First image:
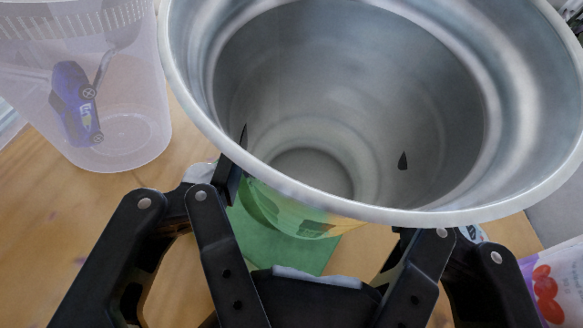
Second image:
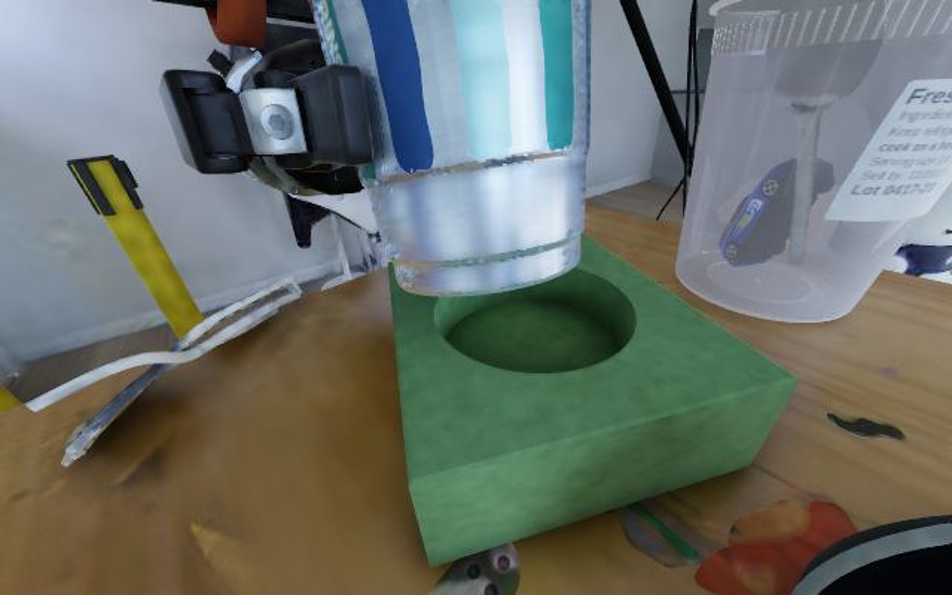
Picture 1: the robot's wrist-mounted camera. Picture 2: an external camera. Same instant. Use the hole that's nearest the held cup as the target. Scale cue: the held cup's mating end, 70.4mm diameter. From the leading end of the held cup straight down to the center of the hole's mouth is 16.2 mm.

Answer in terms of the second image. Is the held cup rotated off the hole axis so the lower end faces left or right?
Right
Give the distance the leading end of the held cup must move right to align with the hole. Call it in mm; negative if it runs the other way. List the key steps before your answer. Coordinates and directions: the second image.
Lower end at (487, 267), hole at (531, 304)
Gap along the axis ≈ 16.2 mm
Pushed straight in, it lands at (489, 304)
Its miss has a component of 42.0 px left
Scale that way ≈ 2.58 px/mm
Offset = 42.0 / 2.58 = 16.3 mm
Answer: +16.3
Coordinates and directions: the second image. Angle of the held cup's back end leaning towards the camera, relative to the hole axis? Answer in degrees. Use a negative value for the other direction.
-13
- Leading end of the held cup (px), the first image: (306, 189)
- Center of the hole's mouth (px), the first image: (287, 184)
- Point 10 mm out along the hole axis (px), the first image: (290, 177)
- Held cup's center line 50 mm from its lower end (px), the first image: (320, 156)
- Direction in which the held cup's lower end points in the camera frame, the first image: [-0.08, 0.42, 0.90]
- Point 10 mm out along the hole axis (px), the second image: (532, 281)
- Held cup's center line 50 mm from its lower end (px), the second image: (466, 117)
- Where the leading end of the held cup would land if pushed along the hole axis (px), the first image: (301, 201)
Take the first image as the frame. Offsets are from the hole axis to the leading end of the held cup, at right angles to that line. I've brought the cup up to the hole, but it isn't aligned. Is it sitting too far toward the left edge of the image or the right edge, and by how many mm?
The right edge, 13.5 mm
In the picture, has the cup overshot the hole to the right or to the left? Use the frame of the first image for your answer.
It has overshot to the right.
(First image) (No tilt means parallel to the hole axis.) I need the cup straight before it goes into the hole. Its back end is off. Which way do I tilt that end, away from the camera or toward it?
Away from the camera.
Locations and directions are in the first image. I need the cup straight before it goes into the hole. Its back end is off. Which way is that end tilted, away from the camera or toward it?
Toward the camera.
